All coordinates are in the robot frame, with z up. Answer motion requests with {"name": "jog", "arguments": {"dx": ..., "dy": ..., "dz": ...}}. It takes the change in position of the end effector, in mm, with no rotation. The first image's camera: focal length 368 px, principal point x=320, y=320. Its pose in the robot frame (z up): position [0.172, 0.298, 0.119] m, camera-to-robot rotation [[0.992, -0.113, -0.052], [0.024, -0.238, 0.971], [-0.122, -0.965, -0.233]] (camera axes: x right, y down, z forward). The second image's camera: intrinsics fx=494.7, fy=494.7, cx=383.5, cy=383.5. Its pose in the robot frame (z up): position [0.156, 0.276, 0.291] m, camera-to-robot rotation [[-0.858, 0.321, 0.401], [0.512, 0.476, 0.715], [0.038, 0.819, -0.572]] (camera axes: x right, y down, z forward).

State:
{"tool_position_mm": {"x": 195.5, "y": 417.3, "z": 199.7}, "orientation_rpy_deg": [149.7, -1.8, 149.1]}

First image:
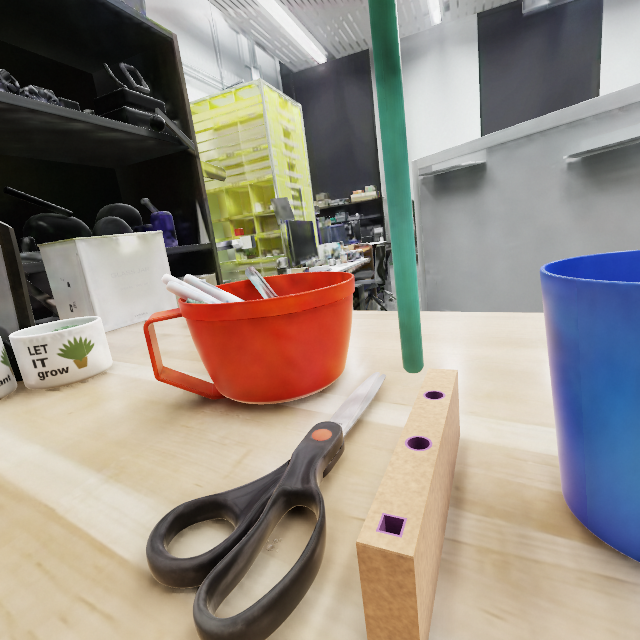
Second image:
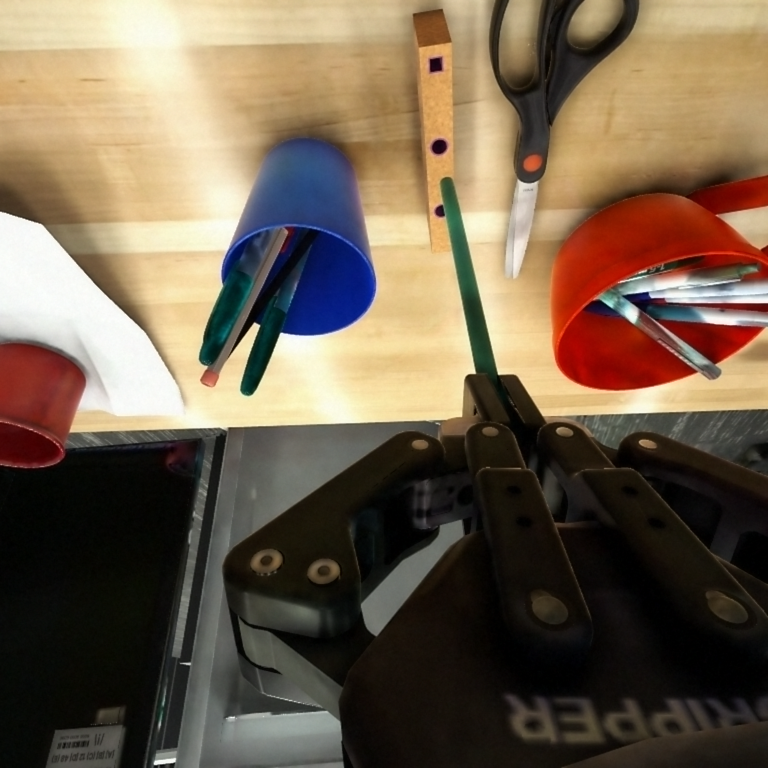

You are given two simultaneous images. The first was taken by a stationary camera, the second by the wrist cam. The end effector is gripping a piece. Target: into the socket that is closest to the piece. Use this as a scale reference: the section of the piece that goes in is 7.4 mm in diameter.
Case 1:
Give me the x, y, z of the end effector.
{"x": 195.5, "y": 417.3, "z": 199.7}

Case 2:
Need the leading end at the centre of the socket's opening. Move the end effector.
{"name": "jog", "arguments": {"dx": -0.6, "dy": -2.7, "dz": -27.6}}

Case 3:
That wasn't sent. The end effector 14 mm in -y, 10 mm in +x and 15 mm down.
{"name": "jog", "arguments": {"dx": 10.0, "dy": -14.0, "dz": -15.0}}

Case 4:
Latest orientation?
[149.7, -1.8, 149.1]
